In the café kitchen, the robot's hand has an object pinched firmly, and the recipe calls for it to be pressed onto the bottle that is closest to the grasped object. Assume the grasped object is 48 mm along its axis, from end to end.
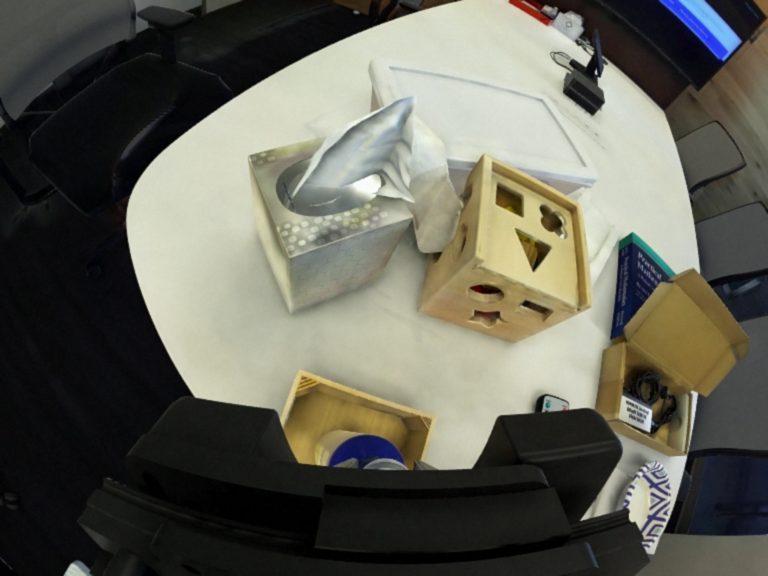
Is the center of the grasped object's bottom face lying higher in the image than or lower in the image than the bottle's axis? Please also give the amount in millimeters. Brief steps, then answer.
Leading end at [385, 485], bottle at [376, 479]
Gap along the axis ≈ 17.6 mm
Pushed straight on, it lands at [377, 480]
Its miss has a component of 1.0 px toward the bottom of the picture
Scale that way ≈ 1.68 px/mm
Offset = 1.0 / 1.68 = 0.6 mm
Final answer: lower, 0.6 mm
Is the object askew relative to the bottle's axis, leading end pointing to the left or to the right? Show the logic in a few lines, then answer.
Leading end at [385, 485]
10 mm back along its center line: [385, 488]
If it were straight, that would be at [390, 488]
The difference has a component of 5.2 px to the left
At about 2.01 px/mm, that's 5.2 / 2.01 = 2.6 mm
Its rear end leans asin(2.6 / 10) = 15° that way, so its leading end points to the right
Final answer: right
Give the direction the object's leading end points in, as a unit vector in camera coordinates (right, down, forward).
[0.00, 0.40, 0.92]
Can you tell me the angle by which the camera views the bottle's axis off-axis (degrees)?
16°
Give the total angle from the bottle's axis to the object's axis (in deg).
15°
